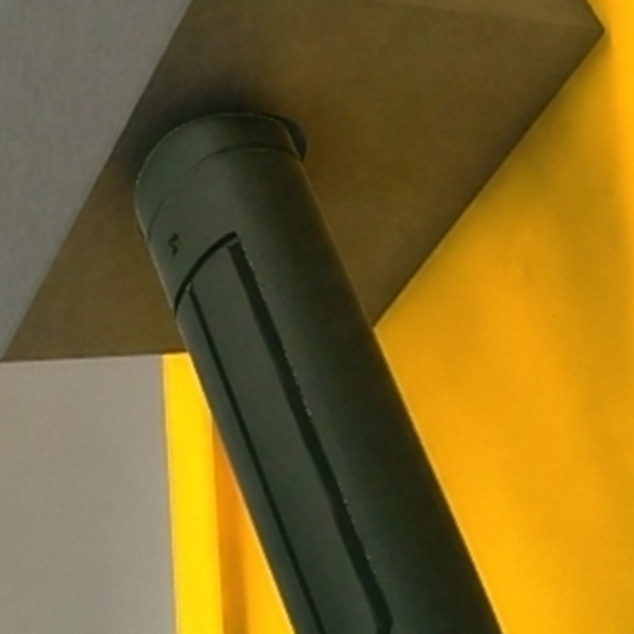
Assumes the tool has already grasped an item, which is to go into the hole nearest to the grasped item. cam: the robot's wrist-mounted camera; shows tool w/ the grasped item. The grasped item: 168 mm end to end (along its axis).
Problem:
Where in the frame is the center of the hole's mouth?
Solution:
(221, 183)
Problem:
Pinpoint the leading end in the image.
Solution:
(206, 159)
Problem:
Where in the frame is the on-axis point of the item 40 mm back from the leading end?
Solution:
(346, 511)
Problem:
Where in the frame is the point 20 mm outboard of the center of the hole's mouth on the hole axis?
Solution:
(284, 341)
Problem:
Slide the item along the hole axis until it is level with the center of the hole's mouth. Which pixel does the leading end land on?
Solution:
(204, 153)
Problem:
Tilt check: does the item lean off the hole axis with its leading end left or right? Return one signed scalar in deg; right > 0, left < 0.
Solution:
0
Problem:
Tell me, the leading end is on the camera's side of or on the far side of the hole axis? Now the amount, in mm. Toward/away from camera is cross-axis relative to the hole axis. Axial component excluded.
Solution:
Camera's side, 6 mm
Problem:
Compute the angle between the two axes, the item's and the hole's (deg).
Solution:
1 degree
